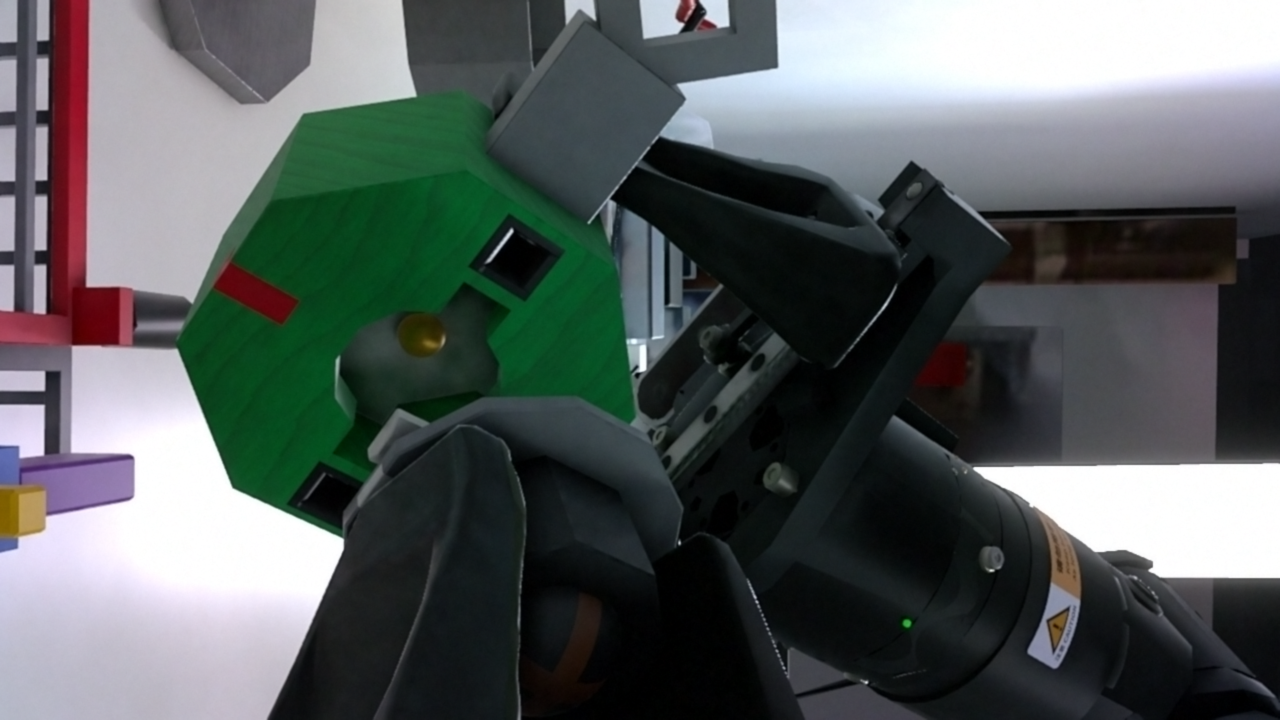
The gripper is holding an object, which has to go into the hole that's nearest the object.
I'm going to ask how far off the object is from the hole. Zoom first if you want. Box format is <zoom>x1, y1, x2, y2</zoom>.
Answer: <zoom>80, 60, 740, 720</zoom>
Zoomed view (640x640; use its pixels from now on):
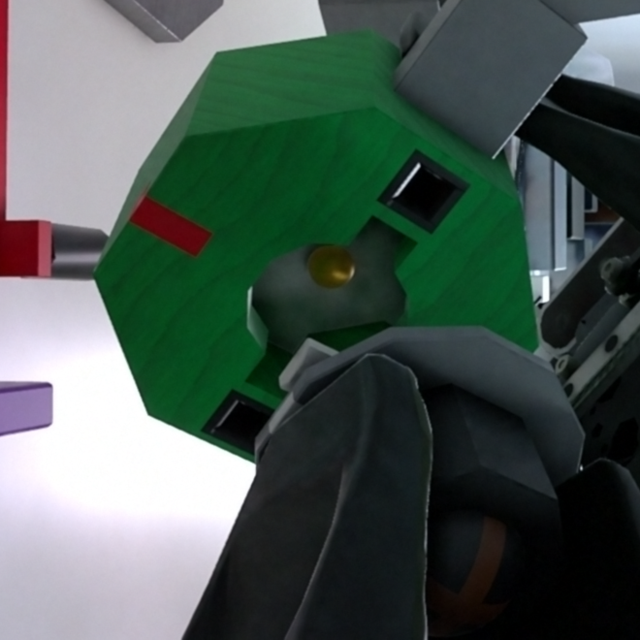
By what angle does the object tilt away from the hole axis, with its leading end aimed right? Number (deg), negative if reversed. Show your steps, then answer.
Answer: Leading end at (405, 405)
30 mm back along its center line: (447, 558)
If it were straight, that would be at (415, 569)
The difference has a component of 31.5 px right
At about 9.08 px/mm, that's 31.5 / 9.08 = 3.5 mm
Its tail end leans asin(3.5 / 30) = 7° that way, so its leading end points left
Answer: -7
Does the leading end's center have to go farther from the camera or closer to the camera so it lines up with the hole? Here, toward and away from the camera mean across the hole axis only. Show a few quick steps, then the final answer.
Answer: Leading end at (405, 405), hole at (330, 313)
Gap along the axis ≈ 30.1 mm
Pushed straight in, it lands at (397, 292)
Its miss has a component of 19.8 px closer to the camera
Scale that way ≈ 5.32 px/mm
Offset = 19.8 / 5.32 = 3.7 mm
Answer: Farther
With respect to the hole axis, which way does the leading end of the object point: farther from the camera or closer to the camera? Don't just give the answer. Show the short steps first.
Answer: Leading end at (405, 405)
30 mm back along its center line: (447, 558)
If it were straight, that would be at (415, 569)
The difference has a component of 8.4 px closer to the camera
At about 6.55 px/mm, that's 8.4 / 6.55 = 1.3 mm
Its tail end leans asin(1.3 / 30) = 2° that way, so its leading end points farther from the camera
Answer: Farther
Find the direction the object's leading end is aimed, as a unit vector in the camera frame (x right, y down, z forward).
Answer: [-0.27, -0.47, 0.84]
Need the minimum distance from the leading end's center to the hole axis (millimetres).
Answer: 11.3 mm
